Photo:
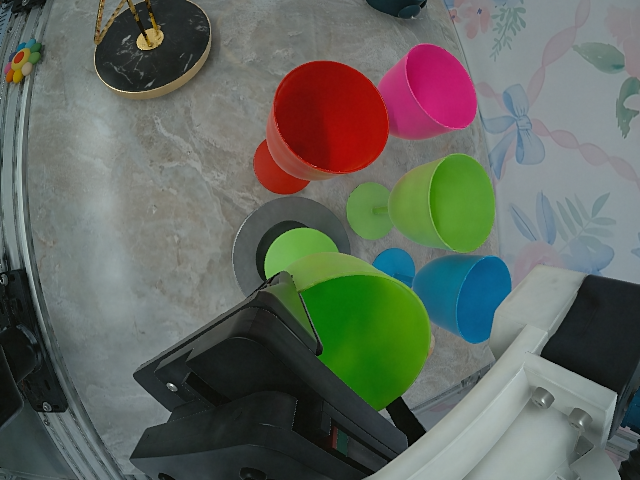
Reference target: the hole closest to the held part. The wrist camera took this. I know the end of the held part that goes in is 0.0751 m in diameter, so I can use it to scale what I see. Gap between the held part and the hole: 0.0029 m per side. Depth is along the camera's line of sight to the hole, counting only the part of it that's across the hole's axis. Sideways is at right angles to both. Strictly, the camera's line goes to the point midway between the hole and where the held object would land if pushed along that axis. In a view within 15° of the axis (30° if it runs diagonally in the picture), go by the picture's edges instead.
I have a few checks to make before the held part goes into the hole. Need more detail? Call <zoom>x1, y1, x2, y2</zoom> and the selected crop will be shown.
<zoom>230, 120, 500, 390</zoom>
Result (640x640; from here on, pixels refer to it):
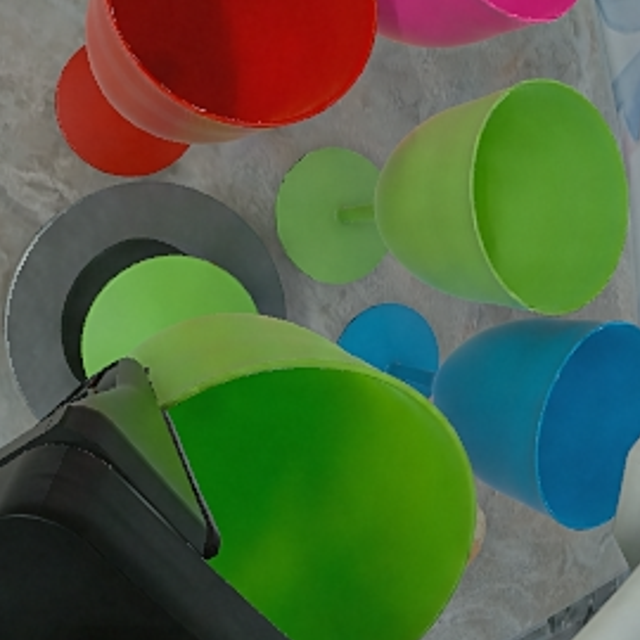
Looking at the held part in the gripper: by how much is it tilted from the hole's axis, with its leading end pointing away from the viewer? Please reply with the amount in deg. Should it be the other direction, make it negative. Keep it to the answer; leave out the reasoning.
4
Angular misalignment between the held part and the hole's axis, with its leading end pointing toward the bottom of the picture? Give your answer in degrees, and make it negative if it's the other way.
-10
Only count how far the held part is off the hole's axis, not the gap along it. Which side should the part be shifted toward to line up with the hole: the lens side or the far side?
the lens side
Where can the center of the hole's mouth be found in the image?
(152,328)
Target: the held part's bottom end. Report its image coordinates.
(173,346)
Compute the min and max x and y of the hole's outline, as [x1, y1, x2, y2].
[60, 236, 238, 418]
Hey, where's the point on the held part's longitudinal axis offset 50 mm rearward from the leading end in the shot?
(191,383)
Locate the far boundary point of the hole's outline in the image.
(230,364)
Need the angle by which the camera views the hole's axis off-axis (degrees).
15°
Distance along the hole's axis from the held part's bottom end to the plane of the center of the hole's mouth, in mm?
Hard to tell when looking along the axis: about 10 to 41 mm. A side view would settle it.
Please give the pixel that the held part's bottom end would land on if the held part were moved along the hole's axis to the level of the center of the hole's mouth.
(160,339)
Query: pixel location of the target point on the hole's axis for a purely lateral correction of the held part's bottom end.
(165,333)
